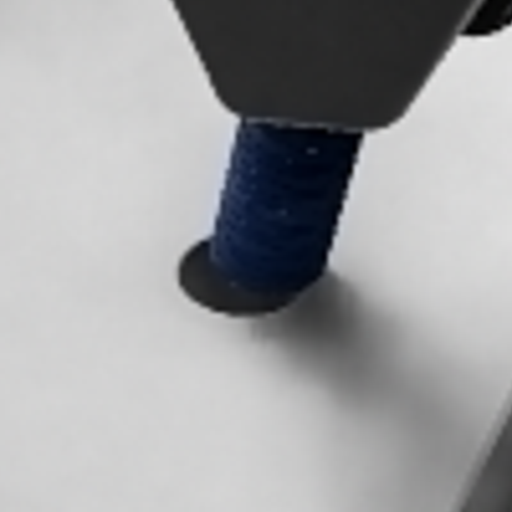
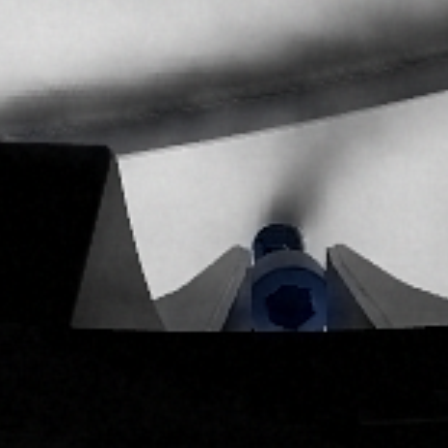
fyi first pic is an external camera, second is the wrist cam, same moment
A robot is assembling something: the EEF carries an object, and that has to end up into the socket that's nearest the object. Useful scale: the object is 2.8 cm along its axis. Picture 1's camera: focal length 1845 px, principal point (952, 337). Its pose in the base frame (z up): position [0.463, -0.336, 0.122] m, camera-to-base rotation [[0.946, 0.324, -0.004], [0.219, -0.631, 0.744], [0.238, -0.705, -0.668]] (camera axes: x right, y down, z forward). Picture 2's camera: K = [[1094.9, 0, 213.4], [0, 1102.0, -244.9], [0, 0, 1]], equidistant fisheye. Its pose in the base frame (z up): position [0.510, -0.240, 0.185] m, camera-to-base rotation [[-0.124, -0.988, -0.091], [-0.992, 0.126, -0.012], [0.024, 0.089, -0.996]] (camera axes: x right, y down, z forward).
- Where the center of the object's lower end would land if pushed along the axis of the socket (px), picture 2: (275, 239)
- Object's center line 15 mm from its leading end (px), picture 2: (283, 275)
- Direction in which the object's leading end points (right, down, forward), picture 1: [-0.42, 0.62, 0.67]
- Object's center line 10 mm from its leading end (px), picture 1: (292, 164)
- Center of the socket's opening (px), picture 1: (244, 271)
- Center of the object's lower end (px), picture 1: (268, 255)
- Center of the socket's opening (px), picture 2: (279, 247)
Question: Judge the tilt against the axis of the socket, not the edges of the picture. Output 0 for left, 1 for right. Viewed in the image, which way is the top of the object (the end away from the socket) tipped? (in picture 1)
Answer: 1
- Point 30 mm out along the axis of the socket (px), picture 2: (295, 348)
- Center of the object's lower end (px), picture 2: (276, 245)
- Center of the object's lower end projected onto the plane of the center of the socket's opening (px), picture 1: (268, 274)
